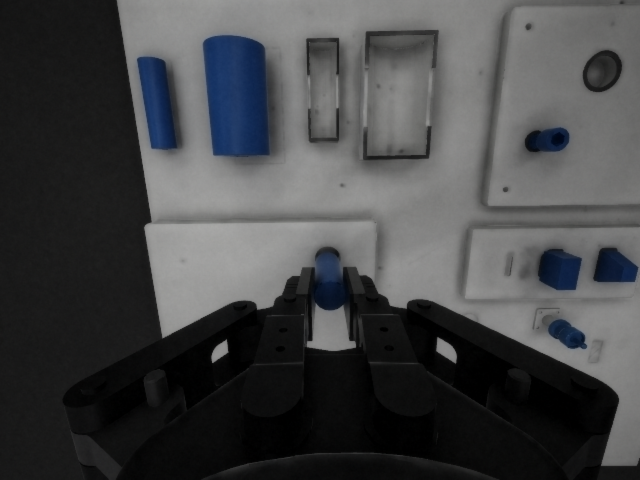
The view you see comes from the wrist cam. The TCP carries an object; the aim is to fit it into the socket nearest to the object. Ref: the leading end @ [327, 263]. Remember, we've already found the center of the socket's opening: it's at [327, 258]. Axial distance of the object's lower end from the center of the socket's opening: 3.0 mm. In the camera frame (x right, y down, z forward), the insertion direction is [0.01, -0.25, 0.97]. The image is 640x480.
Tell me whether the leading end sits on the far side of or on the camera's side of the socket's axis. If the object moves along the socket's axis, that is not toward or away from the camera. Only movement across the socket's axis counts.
far side
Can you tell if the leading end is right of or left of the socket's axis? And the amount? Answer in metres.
0.0003 m left
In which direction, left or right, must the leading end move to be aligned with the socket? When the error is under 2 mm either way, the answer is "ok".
ok
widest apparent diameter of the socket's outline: 25 px
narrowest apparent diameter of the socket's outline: 24 px
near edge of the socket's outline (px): [327, 246]
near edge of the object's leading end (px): [326, 251]
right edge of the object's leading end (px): [339, 263]
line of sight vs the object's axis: 18.4°
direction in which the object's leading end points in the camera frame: [0.01, -0.24, 0.97]
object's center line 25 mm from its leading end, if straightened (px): [328, 278]
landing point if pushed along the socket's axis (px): [327, 262]
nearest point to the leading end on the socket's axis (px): [327, 260]
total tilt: 0.7°
